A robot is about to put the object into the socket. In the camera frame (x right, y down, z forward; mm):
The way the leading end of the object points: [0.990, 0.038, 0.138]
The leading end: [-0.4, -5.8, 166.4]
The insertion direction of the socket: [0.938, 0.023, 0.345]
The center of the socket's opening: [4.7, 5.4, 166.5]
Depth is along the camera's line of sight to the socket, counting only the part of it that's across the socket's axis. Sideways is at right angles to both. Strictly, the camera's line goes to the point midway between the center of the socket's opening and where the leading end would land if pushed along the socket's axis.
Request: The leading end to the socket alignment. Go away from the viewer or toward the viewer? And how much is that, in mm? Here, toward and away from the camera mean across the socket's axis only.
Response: 1.8 mm toward
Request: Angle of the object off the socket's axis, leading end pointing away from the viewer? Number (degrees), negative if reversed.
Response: -12
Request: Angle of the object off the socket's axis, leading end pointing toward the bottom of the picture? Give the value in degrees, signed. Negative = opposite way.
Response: 1
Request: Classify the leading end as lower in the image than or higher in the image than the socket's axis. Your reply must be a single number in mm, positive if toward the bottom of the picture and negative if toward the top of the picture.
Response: -11.1
